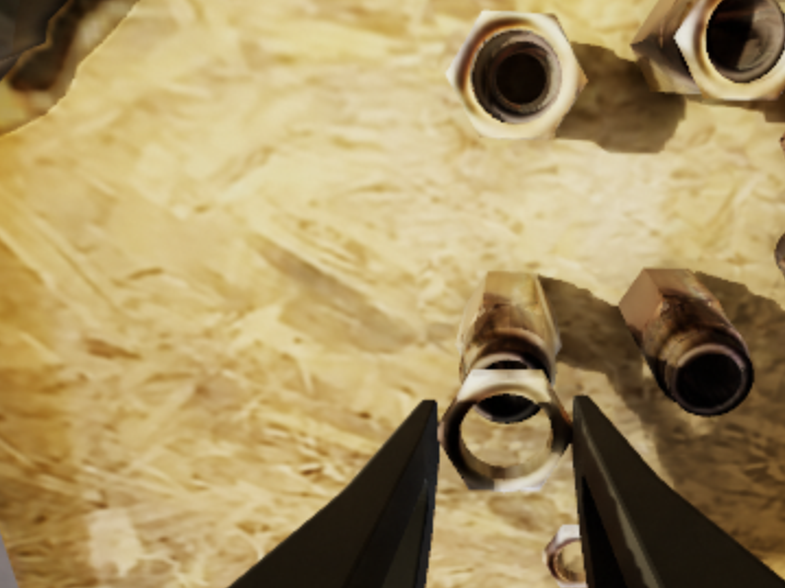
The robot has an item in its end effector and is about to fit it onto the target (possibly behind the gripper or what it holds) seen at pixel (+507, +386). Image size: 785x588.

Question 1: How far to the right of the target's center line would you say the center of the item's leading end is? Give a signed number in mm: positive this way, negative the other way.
-0.2
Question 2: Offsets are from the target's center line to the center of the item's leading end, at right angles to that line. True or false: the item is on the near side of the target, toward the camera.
True
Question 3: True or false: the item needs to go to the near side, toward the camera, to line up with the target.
False
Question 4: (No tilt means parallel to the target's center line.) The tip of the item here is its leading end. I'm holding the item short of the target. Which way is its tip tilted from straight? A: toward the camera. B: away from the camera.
B
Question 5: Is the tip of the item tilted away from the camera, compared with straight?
Yes
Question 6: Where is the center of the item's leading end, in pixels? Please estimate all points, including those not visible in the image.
[506, 425]
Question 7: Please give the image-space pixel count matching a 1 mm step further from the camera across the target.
3.6
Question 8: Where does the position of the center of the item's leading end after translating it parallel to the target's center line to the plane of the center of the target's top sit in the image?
[507, 380]
